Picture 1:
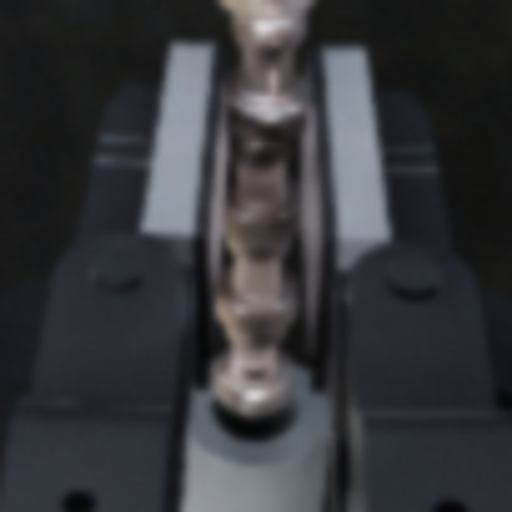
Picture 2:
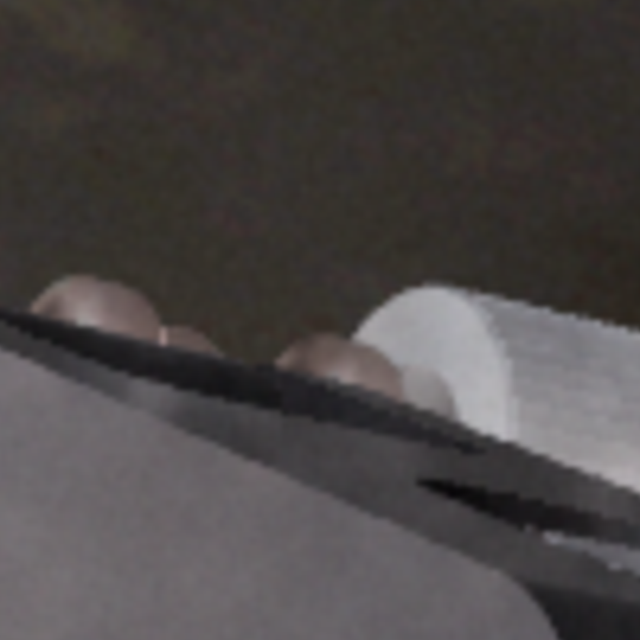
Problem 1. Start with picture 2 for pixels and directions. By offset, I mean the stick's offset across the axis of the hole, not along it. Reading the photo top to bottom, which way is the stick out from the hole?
Toward the top

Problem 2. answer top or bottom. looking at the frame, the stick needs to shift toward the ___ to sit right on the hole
bottom

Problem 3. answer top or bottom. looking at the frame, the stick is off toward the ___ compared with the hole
top

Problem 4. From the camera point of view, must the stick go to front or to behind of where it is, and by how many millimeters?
To front, 1.5 mm

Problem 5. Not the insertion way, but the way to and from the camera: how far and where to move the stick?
1.5 mm closer to the camera

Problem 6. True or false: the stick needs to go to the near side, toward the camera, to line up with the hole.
True
